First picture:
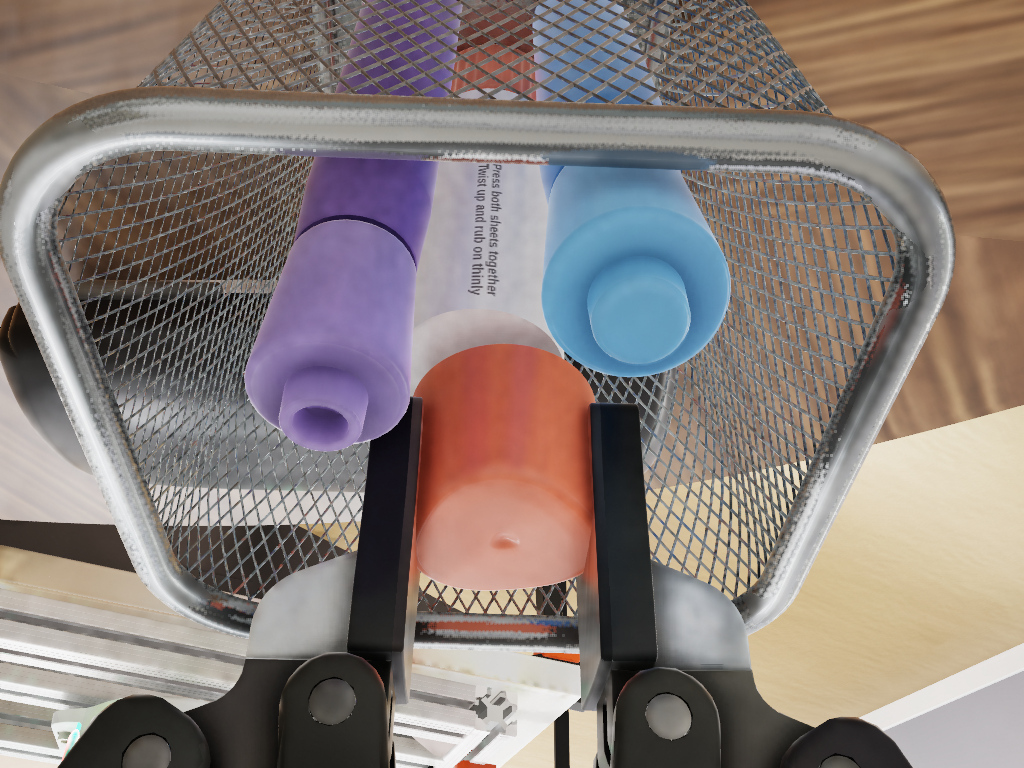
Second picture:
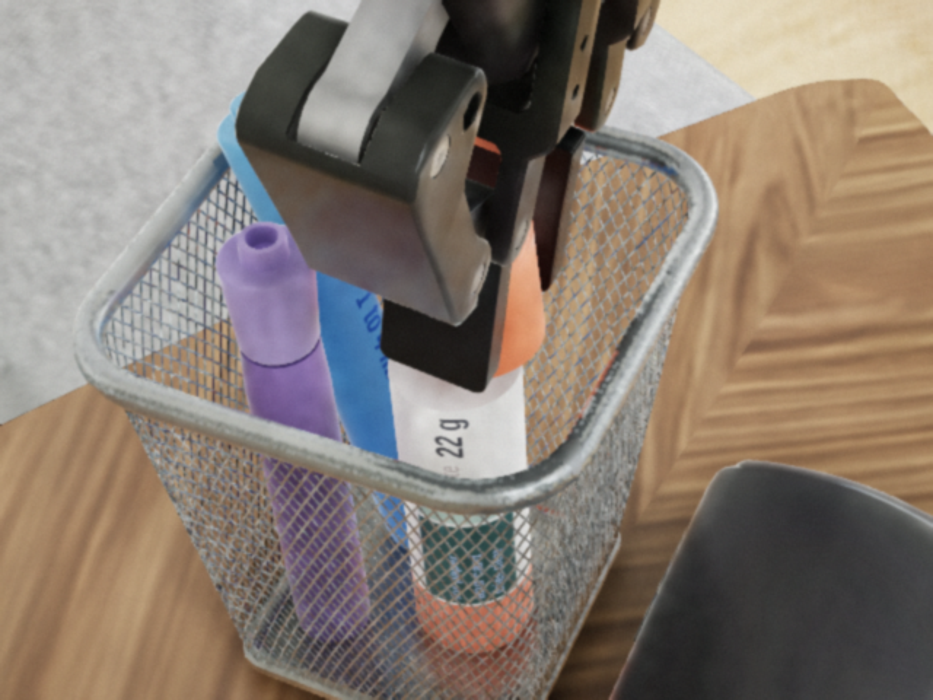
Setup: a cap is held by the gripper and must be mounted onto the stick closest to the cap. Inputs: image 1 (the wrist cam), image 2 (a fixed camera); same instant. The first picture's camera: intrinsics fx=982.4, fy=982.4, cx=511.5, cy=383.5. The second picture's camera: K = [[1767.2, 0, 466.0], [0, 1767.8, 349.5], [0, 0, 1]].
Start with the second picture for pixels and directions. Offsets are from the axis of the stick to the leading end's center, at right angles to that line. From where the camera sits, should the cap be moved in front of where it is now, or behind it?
in front
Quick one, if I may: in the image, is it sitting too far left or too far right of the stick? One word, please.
right
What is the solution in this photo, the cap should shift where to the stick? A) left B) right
A
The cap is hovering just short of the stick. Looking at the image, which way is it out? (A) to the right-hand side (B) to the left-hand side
A
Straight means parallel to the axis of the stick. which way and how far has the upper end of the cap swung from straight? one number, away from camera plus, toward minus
+2°
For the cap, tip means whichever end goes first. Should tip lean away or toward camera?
away
